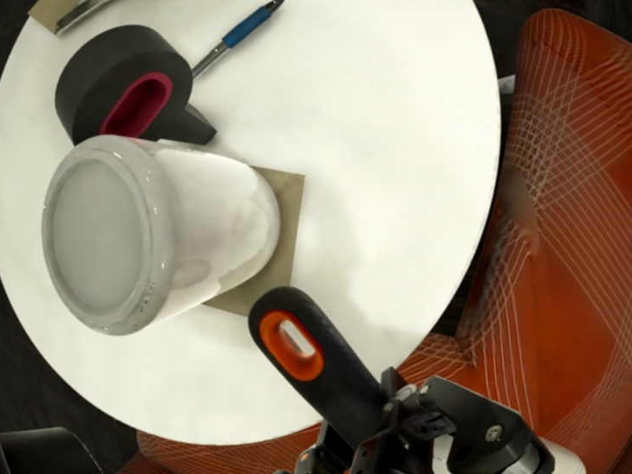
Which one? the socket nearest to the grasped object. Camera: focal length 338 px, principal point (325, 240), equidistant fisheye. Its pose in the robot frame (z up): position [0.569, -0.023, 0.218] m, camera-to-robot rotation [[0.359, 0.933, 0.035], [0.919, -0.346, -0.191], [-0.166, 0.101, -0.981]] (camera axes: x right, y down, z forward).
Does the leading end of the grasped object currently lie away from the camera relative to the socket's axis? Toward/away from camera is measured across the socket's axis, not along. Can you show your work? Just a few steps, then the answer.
Leading end at (261, 296), socket at (136, 111)
Gap along the axis ≈ 110.6 mm
Pushed straight in, it lands at (140, 150)
Its miss has a component of 32.3 px away from the camera
Scale that way ≈ 1.04 px/mm
Offset = 32.3 / 1.04 = 31.1 mm
Answer: Yes
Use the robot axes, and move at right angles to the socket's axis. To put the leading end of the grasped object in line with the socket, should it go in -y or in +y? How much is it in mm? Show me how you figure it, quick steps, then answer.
Move right ≈ 10.7 mm, along [-0.35, 0.85, -0.40]
Move away from the camera ≈ -31.0 mm, along [0.15, -0.37, -0.92]
y: 10.7 × 0.85 + -31.0 × -0.37 = 20.6 mm
Answer: +y, 20.6 mm
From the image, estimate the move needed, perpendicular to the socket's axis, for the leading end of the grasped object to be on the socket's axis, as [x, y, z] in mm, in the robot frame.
[-8.4, 20.6, 24.1]
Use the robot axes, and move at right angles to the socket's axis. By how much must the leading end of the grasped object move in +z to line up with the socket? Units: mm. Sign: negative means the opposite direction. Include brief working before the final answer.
Move right ≈ 10.7 mm, along [-0.35, 0.85, -0.40]
Move away from the camera ≈ -31.0 mm, along [0.15, -0.37, -0.92]
z: 10.7 × -0.4 + -31.0 × -0.92 = 24.2 mm
Answer: 24.2
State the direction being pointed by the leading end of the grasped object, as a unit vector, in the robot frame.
[-0.93, -0.37, 0.00]
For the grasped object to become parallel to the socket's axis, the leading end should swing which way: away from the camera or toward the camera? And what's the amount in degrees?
0 degrees
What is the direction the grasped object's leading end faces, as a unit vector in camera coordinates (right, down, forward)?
[-0.67, -0.74, 0.04]
